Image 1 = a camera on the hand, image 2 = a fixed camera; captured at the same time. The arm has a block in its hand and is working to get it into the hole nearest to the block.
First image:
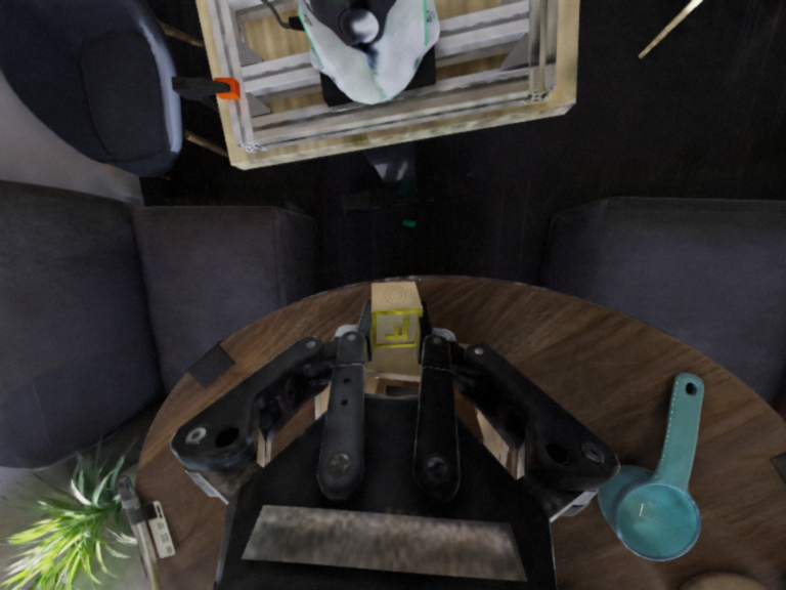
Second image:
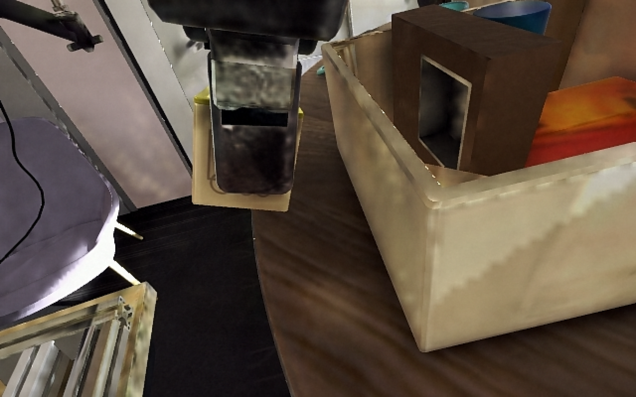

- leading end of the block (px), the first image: (393, 330)
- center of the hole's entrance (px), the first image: (404, 400)
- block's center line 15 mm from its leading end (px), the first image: (393, 313)
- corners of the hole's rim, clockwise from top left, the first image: (386, 385), (426, 389), (426, 419), (378, 413)
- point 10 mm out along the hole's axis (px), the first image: (404, 388)
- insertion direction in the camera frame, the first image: [-0.03, 0.98, 0.20]
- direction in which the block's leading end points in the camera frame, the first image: [0.00, 0.82, 0.57]
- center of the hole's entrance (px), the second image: (438, 117)
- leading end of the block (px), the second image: (291, 152)
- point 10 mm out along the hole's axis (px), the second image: (412, 123)
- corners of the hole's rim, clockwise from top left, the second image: (422, 57), (468, 87), (455, 178), (419, 137)
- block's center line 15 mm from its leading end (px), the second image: (245, 146)
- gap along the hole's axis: 55.8 mm
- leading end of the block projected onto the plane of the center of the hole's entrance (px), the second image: (452, 112)
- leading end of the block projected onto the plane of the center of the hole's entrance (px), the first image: (391, 404)
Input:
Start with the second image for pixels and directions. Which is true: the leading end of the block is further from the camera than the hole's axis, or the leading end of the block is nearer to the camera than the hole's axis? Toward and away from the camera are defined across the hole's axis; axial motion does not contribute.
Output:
nearer
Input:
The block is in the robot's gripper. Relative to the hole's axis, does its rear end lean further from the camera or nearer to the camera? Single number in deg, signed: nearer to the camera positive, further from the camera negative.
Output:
10.8
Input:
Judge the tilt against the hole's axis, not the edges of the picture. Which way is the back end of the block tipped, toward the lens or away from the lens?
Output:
Toward the lens
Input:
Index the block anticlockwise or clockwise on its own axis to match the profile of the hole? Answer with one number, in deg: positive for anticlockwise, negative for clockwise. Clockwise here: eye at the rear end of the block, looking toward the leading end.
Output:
-12.4
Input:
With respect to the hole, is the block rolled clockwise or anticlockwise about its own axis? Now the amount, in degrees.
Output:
anticlockwise, 12.4°
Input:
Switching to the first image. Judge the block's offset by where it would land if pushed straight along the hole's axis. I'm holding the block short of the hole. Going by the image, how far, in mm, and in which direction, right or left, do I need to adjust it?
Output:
9.3 mm, right
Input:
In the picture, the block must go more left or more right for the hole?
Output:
More right
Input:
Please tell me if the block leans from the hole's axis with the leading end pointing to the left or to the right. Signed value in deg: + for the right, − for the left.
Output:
0.4
